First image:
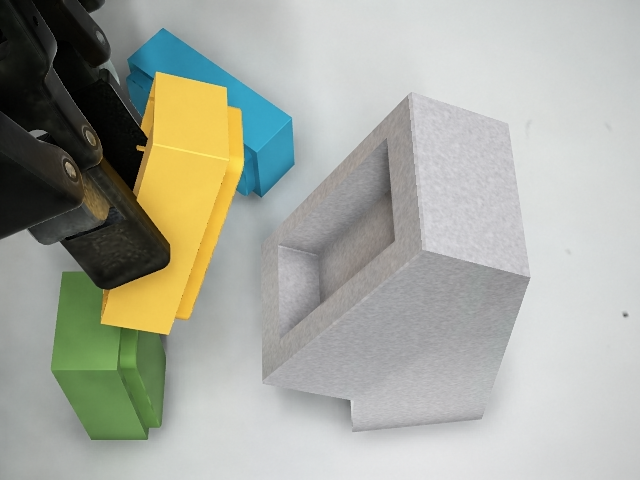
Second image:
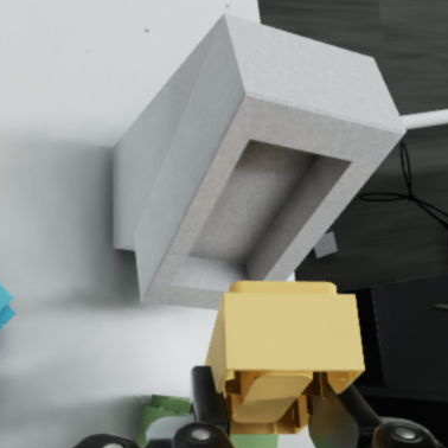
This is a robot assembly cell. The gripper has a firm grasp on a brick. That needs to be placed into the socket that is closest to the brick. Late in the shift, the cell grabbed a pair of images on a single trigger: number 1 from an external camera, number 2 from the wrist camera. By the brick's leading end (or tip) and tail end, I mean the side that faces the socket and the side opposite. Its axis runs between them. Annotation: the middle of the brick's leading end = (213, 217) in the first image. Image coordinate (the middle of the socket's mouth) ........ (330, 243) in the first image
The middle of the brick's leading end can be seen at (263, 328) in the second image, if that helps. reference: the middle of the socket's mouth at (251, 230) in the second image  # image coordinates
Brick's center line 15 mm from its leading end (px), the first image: (159, 207)
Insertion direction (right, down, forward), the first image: [0.87, 0.22, 0.43]
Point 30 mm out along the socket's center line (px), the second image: (269, 309)
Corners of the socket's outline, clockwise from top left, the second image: (249, 138), (352, 161), (252, 294), (170, 285)
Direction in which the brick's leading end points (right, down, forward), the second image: [-0.01, -0.94, 0.35]
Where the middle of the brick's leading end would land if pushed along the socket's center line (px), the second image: (242, 237)
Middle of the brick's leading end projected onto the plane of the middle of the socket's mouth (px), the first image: (324, 245)
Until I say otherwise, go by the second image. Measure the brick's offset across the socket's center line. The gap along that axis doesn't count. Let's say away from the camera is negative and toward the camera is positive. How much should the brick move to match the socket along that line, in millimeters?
+2.2 mm
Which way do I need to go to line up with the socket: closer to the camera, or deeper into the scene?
Closer to the camera.
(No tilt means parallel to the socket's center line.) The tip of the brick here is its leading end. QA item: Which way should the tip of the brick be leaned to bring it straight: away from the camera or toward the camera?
The tip should be leaned 7° away from the camera.
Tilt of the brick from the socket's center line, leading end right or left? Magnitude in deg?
8° right
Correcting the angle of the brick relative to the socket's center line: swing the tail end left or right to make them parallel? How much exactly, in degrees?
8° right
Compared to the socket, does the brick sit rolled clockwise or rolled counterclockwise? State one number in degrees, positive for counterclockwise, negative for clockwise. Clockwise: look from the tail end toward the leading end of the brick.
17
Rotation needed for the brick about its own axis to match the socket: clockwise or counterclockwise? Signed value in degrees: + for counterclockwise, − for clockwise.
-17
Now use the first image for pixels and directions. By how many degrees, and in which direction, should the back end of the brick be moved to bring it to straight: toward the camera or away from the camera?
10°, toward the camera
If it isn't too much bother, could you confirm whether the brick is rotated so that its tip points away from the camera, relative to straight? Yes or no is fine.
No
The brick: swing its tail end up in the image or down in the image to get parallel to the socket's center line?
Up
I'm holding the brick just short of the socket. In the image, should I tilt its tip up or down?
Down
